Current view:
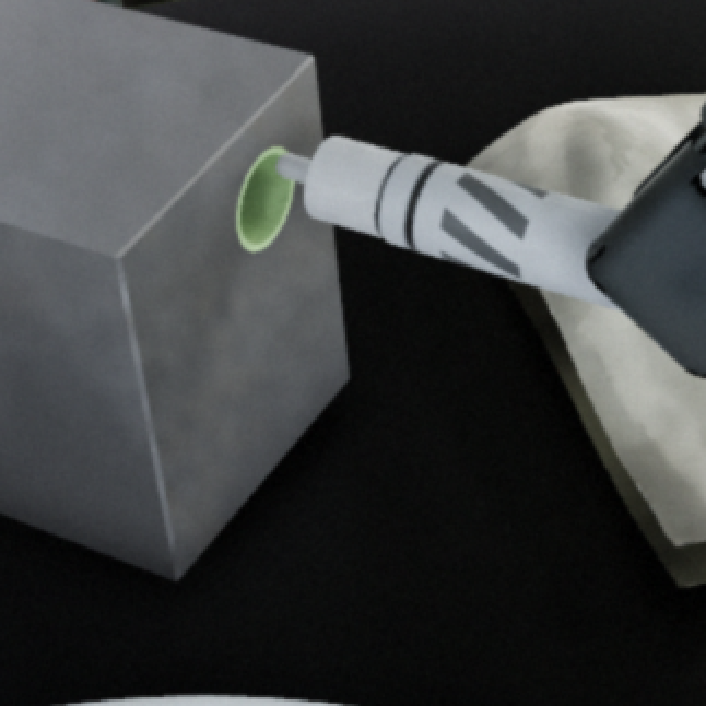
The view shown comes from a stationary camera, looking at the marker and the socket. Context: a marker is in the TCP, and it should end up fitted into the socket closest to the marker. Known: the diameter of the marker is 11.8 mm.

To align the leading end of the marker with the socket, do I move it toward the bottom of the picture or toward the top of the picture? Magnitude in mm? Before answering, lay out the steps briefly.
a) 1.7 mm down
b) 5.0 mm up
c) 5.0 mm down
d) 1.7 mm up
Leading end at [277, 162], socket at [265, 199]
Gap along the axis ≈ 2.1 mm
Pushed straight in, it lands at [263, 159]
Its miss has a component of 38.3 px toward the top of the picture
Scale that way ≈ 7.61 px/mm
Offset = 38.3 / 7.61 = 5.0 mm
=> c

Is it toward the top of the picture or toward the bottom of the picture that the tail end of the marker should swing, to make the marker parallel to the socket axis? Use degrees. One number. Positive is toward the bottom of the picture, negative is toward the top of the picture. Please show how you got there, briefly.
Leading end at [277, 162]
30 mm back along its center line: [481, 221]
If it were straight, that would be at [479, 218]
The difference has a component of 1.6 px toward the bottom of the picture
At about 8.05 px/mm, that's 1.6 / 8.05 = 0.2 mm
Its tail end leans asin(0.2 / 30) = 0° that way
=> 0

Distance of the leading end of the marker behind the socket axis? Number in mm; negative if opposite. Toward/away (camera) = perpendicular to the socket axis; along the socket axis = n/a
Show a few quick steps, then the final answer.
Leading end at [277, 162], socket at [265, 199]
Gap along the axis ≈ 2.1 mm
Pushed straight in, it lands at [263, 159]
Its miss has a component of 13.1 px toward the viewer
Scale that way ≈ 3.62 px/mm
Offset = 13.1 / 3.62 = 3.6 mm
=> -3.6

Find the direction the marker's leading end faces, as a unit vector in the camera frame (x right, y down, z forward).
[-0.83, -0.32, 0.46]

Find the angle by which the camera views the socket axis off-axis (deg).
61

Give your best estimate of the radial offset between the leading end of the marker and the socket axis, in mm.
6.2
